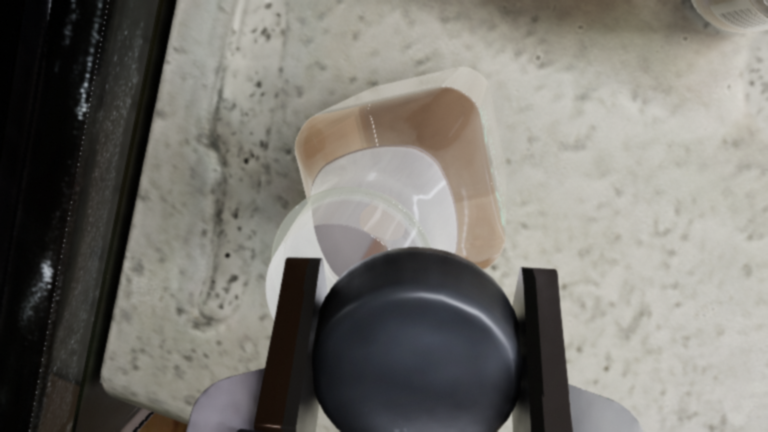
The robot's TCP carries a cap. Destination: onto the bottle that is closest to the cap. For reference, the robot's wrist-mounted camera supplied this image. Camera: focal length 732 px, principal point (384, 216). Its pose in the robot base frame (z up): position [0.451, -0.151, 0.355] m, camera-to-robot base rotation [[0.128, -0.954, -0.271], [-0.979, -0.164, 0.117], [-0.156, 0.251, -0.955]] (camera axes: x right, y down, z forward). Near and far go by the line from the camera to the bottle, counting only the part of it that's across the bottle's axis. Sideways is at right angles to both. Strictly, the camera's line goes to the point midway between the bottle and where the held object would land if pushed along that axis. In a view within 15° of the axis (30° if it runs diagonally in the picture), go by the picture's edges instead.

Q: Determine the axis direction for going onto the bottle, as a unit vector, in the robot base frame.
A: [0.00, 0.00, -1.00]
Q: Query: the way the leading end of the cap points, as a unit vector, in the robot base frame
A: [0.13, 0.11, -0.99]
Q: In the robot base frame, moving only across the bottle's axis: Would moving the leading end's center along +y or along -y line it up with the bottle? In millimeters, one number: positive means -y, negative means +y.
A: -18.3
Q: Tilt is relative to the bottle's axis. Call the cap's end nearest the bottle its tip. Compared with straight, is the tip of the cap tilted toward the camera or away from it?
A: The tip is tilted 6° toward the camera.
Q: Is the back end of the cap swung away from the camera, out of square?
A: Yes
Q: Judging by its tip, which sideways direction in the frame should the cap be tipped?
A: Right
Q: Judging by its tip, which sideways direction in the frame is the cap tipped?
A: Left
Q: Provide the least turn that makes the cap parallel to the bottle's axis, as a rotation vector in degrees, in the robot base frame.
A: [-6, 8, 0]
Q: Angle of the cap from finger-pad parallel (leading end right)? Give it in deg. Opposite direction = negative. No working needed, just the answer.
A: 0
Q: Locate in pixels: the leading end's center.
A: (417, 334)
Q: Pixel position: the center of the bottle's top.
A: (335, 295)
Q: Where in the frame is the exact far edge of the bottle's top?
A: (309, 356)
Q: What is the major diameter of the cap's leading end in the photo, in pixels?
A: 199 px
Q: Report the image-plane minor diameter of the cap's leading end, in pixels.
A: 168 px
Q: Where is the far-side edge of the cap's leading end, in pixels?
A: (380, 408)
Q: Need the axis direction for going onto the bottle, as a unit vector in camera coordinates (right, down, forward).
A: [0.16, -0.25, 0.96]
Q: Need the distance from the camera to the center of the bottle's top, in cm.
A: 15.4 cm
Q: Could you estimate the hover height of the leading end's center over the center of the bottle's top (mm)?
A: 5.2 mm
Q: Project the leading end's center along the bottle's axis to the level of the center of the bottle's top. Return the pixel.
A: (419, 324)
